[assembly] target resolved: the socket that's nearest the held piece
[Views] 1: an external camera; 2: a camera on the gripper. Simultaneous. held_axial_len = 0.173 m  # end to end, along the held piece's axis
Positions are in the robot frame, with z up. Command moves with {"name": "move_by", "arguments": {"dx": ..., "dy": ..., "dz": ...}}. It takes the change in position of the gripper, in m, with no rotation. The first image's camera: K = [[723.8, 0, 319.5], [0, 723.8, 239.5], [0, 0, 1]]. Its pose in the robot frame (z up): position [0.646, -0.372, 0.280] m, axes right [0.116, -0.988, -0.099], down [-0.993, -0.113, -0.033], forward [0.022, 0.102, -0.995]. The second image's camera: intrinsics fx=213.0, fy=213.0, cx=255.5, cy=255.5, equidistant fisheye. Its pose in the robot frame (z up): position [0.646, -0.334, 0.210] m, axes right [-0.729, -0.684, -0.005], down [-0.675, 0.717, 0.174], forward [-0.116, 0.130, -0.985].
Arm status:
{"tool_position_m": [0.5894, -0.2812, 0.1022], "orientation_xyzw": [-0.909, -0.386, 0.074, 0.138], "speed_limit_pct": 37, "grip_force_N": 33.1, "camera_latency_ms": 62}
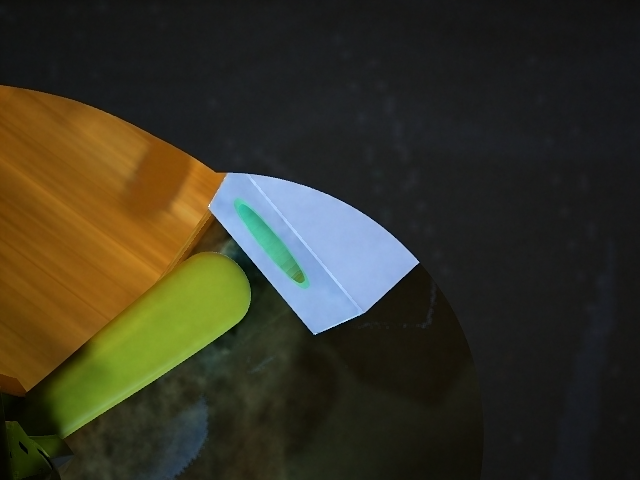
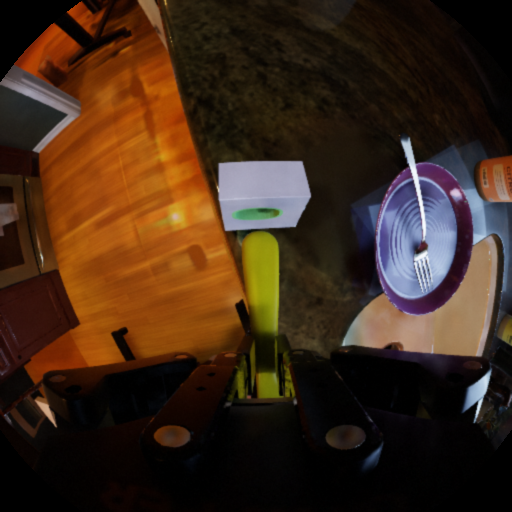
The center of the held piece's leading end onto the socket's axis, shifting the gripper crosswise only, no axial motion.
{"name": "move_by", "arguments": {"dx": 0.0010, "dy": -0.0011, "dz": 0.0028}}
